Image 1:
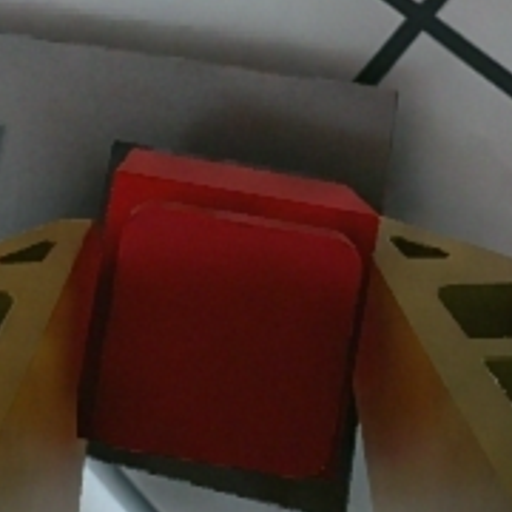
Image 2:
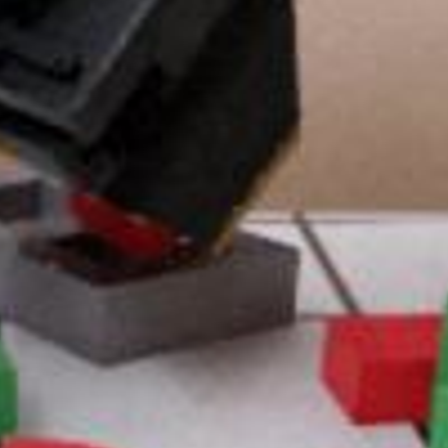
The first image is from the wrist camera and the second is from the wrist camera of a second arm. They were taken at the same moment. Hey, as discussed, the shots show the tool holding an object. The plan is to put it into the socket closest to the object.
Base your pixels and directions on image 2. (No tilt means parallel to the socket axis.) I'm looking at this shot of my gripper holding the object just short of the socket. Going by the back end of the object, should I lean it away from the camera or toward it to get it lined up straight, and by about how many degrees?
Away from the camera, 16°
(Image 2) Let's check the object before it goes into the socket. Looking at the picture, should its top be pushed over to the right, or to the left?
Right
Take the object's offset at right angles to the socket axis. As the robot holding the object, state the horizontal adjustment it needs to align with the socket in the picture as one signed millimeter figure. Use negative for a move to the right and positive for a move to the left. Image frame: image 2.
+3.5 mm
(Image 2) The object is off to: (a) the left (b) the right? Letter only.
b
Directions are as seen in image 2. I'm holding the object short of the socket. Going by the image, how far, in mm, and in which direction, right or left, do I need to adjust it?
3.5 mm, left
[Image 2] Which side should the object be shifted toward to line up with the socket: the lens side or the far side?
the far side
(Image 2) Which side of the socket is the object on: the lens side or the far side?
the lens side
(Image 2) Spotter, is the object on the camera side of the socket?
Yes
